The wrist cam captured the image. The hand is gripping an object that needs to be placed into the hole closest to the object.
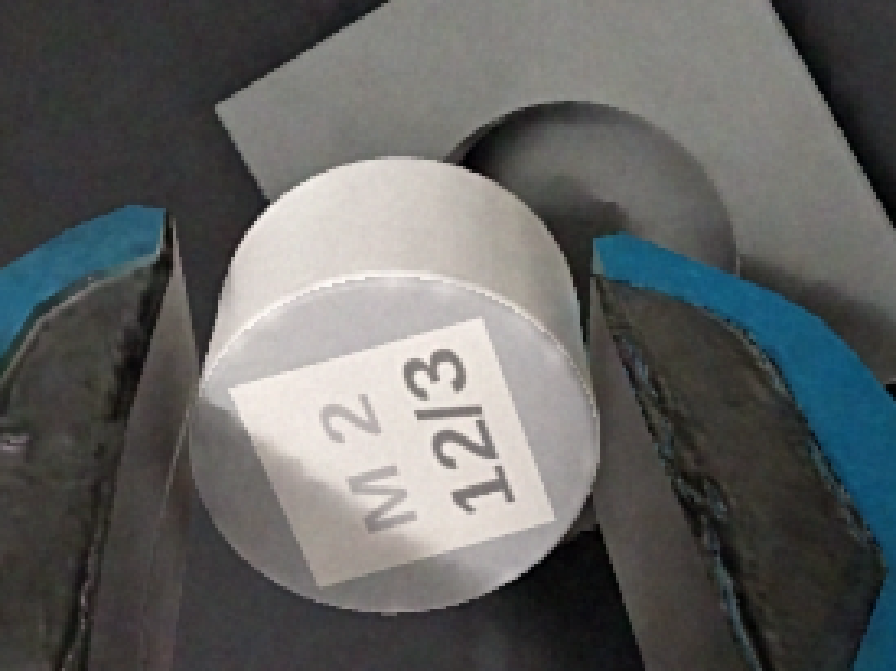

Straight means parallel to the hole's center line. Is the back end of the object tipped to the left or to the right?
right
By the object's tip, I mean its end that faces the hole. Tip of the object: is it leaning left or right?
Left.
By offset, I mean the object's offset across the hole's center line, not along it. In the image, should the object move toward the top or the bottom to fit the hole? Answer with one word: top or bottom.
top
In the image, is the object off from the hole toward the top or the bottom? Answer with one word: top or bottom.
bottom
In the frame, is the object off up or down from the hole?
down
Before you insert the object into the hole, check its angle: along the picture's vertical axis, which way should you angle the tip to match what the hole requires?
Down
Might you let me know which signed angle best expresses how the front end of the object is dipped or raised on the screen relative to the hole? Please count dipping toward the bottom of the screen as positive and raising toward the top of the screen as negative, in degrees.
-16.0°
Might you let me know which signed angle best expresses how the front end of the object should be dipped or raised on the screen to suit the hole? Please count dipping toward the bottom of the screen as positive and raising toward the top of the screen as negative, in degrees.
+16.0°
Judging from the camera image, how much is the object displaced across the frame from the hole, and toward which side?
17.3 mm toward the left
